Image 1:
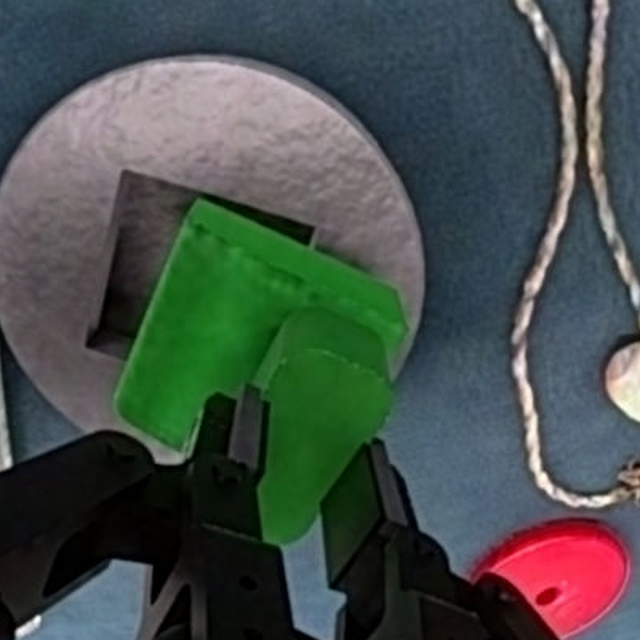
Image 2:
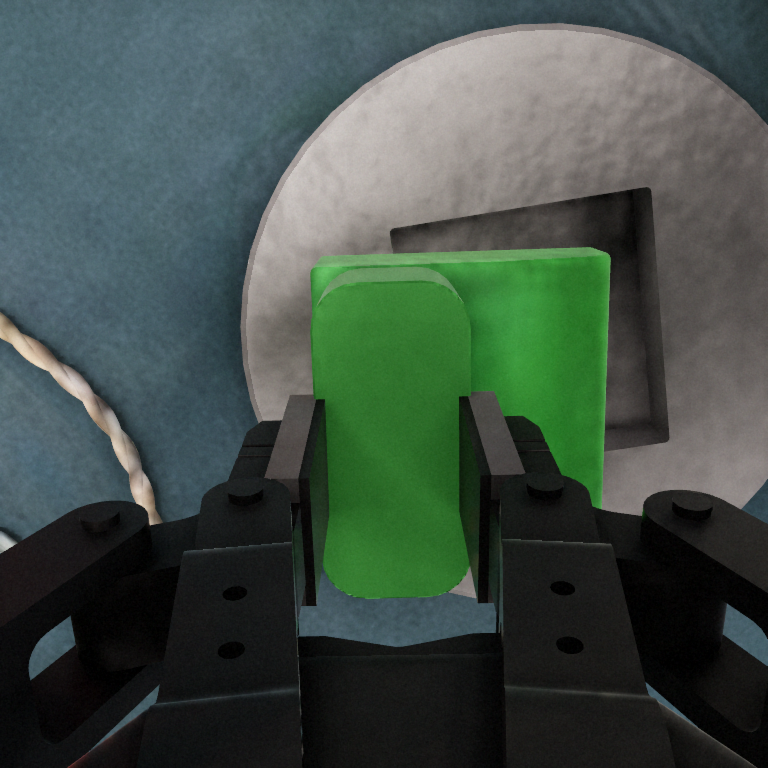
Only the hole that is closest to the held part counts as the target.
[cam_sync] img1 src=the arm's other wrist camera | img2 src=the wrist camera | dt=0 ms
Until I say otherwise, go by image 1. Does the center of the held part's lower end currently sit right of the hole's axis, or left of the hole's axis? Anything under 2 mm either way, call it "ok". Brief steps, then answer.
Leading end at (254, 335), hole at (193, 291)
Gap along the axis ≈ 24.2 mm
Pushed straight in, it lands at (261, 302)
Its miss has a component of 68.0 px right
Scale that way ≈ 2.97 px/mm
Offset = 68.0 / 2.97 = 22.9 mm
Final answer: right
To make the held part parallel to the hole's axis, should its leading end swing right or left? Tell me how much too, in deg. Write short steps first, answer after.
Leading end at (254, 335)
20 mm back along its center line: (247, 368)
If it were straight, that would be at (248, 367)
The difference has a component of 0.4 px left
At about 3.65 px/mm, that's 0.4 / 3.65 = 0.1 mm
Its back end leans asin(0.1 / 20) = 0° that way
Final answer: 0°
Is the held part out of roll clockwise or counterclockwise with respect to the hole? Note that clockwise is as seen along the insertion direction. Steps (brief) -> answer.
Across its leading end, its midline runs from (158, 292) to (347, 375)
Matched to the hole, that would run from (155, 303) to (353, 365)
So it's rolled about 7° clockwise
Final answer: clockwise
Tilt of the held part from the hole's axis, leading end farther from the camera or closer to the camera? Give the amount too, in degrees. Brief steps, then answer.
Leading end at (254, 335)
20 mm back along its center line: (247, 368)
If it were straight, that would be at (248, 367)
The difference has a component of 1.2 px farther from the camera
At about 3.17 px/mm, that's 1.2 / 3.17 = 0.4 mm
Its back end leans asin(0.4 / 20) = 1° that way, so its leading end points closer to the camera
Final answer: closer, 1°
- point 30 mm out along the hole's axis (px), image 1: (175, 330)
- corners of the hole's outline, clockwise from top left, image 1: (122, 167), (320, 228), (258, 401), (84, 347)
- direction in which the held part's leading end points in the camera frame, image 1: [0.07, -0.44, 0.89]
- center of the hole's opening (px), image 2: (534, 339)
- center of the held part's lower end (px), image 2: (457, 388)
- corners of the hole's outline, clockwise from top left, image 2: (388, 228), (651, 186), (669, 442), (427, 478)
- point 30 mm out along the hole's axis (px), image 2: (556, 366)
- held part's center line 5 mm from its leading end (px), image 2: (459, 393)
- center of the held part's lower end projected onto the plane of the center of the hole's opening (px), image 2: (449, 364)
